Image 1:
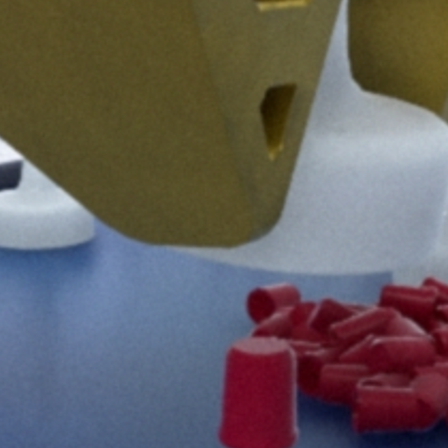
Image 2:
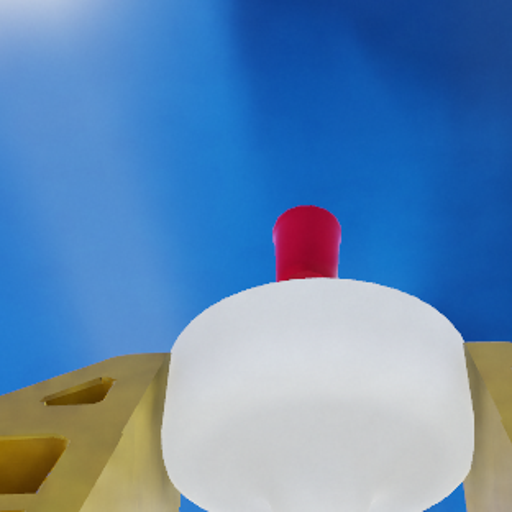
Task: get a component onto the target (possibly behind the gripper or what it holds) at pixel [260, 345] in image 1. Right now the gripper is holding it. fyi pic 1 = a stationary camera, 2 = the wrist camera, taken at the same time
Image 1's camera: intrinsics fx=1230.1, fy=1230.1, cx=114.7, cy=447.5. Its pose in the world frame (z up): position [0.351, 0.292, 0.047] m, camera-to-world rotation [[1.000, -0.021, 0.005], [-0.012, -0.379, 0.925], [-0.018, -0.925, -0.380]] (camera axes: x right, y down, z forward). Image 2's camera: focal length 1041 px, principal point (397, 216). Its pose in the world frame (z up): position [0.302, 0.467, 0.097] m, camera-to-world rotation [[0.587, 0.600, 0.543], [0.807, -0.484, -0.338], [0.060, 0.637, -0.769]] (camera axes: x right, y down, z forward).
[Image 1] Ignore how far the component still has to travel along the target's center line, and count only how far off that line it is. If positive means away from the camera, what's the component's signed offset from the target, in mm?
+1.1 mm
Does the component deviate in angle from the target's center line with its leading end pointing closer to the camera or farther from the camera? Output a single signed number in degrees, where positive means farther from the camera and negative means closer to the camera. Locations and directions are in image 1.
4
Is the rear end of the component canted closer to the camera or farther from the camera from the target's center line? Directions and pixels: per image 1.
Closer
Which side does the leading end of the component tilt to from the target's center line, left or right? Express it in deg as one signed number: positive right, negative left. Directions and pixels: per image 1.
-6
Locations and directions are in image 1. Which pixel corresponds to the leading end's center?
(275, 222)
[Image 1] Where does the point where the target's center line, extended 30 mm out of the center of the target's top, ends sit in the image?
(268, 40)
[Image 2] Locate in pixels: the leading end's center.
(320, 372)
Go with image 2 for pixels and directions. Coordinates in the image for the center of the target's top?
(306, 289)
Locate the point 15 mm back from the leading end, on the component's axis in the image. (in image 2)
(320, 500)
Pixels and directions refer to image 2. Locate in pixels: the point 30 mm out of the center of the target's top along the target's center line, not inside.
(304, 508)
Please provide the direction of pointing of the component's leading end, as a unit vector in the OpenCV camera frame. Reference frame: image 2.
[-0.05, -0.73, 0.68]
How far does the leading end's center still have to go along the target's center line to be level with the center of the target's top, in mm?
12.6 mm
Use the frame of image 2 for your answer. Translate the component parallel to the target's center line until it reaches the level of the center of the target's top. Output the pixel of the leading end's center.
(320, 292)
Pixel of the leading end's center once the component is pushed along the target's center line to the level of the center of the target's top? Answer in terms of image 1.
(271, 342)
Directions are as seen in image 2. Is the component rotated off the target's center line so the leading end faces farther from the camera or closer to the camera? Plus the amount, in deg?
Closer, 7°
